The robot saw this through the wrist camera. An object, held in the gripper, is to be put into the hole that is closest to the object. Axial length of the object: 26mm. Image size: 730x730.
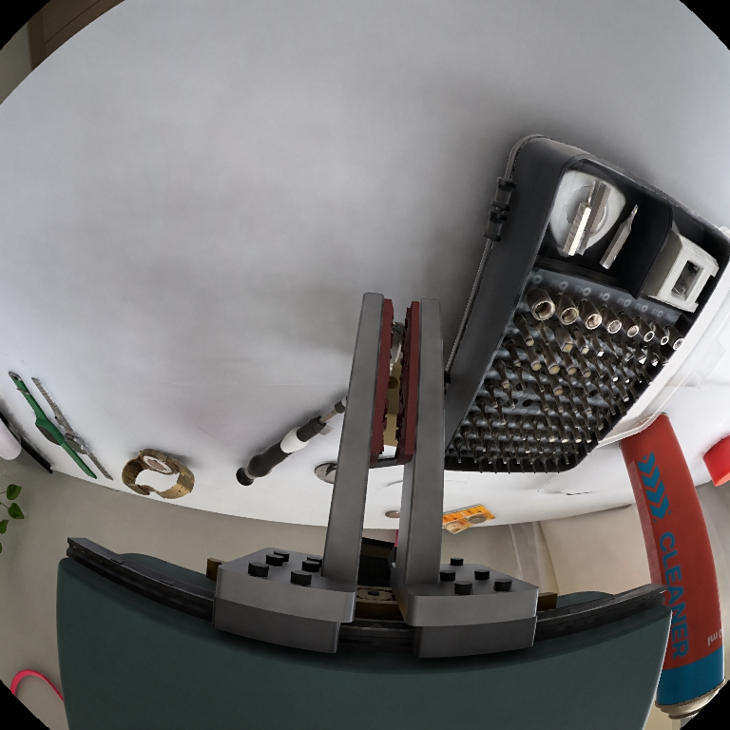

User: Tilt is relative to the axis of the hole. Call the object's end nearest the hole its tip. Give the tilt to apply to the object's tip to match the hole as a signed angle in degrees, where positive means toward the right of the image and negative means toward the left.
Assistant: -3.1°

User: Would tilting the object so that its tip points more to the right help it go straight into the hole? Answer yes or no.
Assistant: no

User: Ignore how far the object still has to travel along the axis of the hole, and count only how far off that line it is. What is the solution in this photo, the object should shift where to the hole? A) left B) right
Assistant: B
